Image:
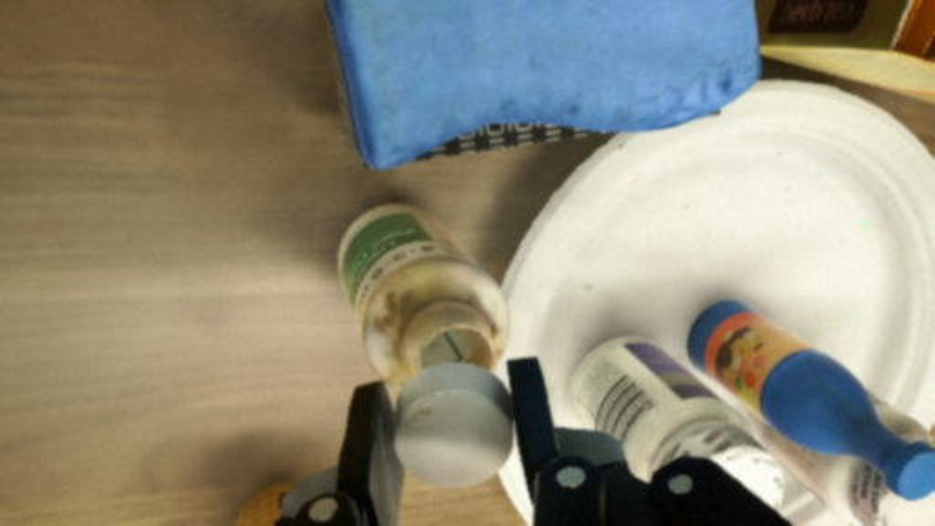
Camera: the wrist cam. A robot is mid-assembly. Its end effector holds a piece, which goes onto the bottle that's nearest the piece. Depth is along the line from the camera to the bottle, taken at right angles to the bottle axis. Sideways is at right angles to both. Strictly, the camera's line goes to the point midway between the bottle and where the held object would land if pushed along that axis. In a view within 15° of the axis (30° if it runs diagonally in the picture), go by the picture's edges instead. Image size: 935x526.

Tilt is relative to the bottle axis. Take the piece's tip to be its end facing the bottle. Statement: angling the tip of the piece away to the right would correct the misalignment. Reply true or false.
false

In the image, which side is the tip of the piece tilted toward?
Right

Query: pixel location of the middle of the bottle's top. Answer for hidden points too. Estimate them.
(457, 362)

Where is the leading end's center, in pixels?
(454, 411)

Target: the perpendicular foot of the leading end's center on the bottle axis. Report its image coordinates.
(480, 400)

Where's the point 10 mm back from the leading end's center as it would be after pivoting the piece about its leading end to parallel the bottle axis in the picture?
(465, 432)

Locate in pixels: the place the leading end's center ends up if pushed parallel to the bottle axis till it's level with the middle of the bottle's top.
(433, 371)
